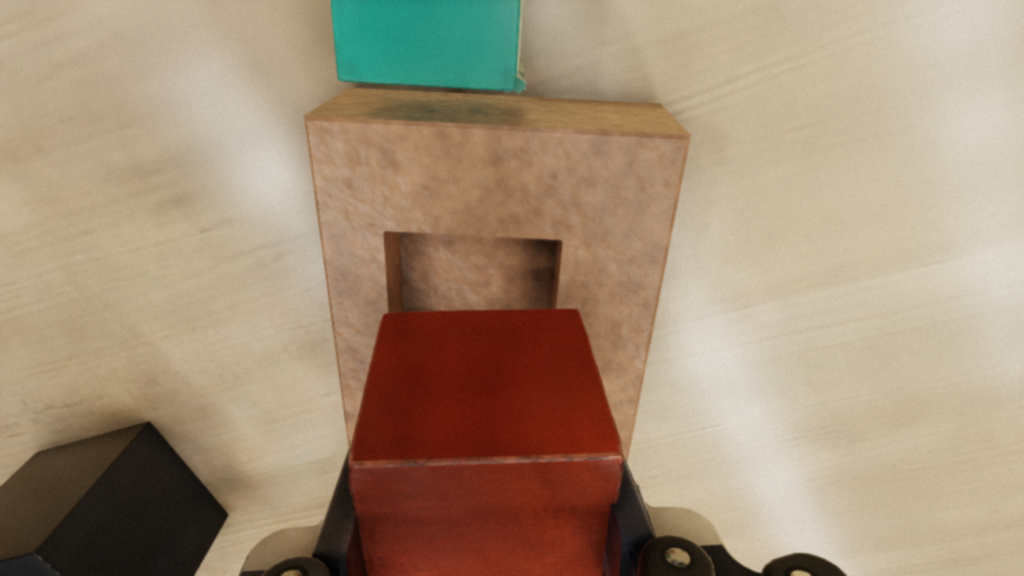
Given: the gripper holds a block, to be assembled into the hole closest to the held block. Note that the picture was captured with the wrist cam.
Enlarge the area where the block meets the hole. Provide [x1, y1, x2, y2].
[130, 0, 700, 570]
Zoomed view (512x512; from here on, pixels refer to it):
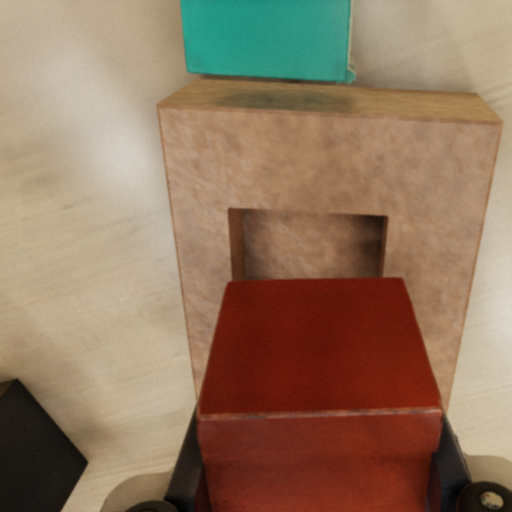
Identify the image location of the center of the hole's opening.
(306, 279)
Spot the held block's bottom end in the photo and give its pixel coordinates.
(316, 345)
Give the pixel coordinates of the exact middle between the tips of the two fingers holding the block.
(318, 407)
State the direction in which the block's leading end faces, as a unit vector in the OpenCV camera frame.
[-0.06, -0.50, 0.87]
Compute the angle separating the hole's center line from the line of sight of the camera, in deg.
32 deg
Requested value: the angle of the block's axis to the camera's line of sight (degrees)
39 deg
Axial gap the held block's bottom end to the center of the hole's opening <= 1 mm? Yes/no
no
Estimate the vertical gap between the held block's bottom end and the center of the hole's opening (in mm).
25 mm
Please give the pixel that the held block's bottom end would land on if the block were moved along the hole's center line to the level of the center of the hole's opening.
(322, 301)
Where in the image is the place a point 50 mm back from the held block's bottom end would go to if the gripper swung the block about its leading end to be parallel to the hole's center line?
(297, 489)
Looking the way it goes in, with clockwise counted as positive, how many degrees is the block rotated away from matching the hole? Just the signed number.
-2
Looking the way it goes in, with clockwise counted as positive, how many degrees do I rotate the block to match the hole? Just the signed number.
+2
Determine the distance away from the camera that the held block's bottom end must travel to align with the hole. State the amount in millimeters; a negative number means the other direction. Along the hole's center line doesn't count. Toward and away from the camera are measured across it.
-8
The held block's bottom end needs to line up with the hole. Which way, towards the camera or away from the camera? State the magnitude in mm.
towards, 8 mm
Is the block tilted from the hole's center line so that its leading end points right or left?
left
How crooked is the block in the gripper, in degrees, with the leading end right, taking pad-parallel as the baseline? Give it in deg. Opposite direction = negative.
0
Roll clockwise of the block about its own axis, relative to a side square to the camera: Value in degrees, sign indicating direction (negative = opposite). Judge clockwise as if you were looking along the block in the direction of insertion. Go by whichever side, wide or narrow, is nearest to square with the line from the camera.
0
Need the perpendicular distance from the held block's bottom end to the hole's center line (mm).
10 mm
